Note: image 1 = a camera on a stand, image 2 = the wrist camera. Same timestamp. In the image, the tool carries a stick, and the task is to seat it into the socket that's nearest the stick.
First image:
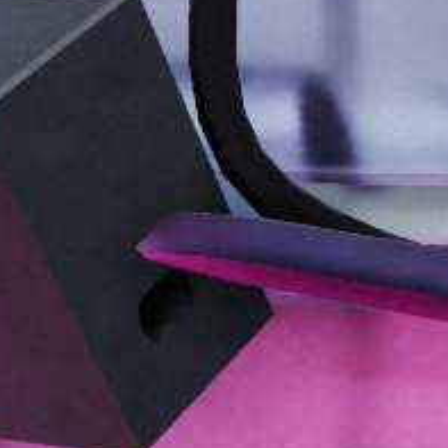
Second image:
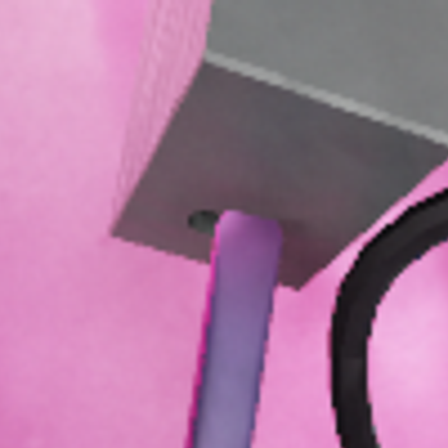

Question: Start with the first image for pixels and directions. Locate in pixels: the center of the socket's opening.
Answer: [166, 305]
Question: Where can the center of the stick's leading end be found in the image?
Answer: [153, 233]
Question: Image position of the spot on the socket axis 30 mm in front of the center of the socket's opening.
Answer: [403, 320]
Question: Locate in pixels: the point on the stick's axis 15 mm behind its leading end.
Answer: [282, 255]
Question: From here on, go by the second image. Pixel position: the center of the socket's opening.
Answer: [225, 227]
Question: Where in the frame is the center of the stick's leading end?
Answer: [252, 216]
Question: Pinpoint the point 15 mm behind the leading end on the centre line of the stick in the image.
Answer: [231, 361]
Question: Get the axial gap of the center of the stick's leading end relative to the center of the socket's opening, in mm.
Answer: 2.0 mm
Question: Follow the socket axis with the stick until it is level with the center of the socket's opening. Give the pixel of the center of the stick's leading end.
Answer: [255, 198]
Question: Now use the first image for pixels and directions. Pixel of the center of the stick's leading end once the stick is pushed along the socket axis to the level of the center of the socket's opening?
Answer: [138, 232]
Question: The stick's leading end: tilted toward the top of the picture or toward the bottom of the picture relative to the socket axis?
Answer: up
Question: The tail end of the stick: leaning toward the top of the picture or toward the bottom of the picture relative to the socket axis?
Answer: down
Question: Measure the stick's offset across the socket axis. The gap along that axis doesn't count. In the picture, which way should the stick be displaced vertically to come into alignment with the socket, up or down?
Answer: Down
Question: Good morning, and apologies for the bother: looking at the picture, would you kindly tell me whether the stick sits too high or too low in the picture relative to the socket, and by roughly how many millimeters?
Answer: Too high, by 7.2 mm
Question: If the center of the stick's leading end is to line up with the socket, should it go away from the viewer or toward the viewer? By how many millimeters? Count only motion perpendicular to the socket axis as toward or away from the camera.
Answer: away, 4.4 mm
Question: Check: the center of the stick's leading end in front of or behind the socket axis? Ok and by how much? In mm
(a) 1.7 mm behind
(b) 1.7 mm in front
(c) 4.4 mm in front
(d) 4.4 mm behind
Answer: c
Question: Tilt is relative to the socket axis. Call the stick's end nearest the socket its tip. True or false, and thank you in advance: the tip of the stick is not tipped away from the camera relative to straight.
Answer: True
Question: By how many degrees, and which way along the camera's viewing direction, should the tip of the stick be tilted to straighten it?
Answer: 9.7° away from the camera
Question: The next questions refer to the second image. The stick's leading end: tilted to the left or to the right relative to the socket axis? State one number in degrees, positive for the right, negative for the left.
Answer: -1.1
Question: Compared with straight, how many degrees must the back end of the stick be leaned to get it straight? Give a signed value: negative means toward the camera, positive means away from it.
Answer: -11.6°
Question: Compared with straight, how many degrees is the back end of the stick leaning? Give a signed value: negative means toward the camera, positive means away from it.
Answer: +11.6°
